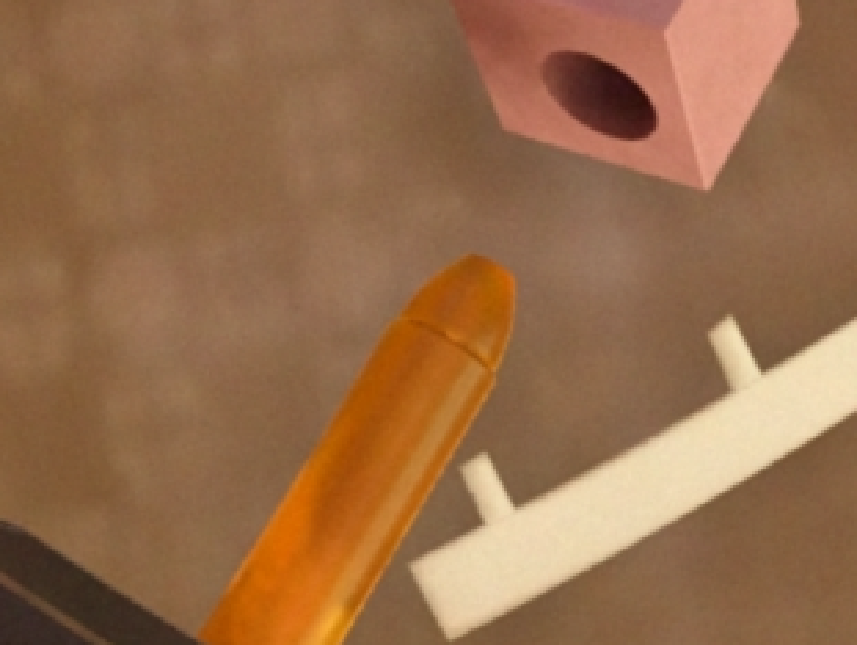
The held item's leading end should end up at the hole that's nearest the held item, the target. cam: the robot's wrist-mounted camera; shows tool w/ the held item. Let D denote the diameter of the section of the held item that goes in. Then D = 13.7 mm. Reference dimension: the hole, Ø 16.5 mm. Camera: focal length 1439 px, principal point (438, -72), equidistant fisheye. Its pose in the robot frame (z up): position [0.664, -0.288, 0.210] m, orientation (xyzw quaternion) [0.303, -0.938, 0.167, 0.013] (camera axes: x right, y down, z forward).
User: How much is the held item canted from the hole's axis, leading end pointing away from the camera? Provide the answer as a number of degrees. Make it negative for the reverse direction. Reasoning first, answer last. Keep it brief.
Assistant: If it were straight, the held item would be seen about 68° from end-on
It's seen about 74° from end-on
Its back end leans 74 - 68 = 6° away from the camera, so its leading end points towards the camera
So: -6
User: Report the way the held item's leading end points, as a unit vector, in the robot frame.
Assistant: [0.06, -0.99, -0.14]
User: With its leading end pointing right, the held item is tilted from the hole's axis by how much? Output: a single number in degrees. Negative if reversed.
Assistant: -3
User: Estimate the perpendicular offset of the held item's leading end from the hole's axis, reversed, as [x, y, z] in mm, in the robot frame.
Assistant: [0.3, 0.1, -0.2]
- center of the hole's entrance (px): (598, 96)
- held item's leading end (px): (490, 268)
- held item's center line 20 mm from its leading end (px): (405, 414)
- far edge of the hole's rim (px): (581, 123)
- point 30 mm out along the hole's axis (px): (475, 286)
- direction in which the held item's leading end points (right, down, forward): [0.49, -0.75, 0.45]
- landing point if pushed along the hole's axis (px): (601, 97)
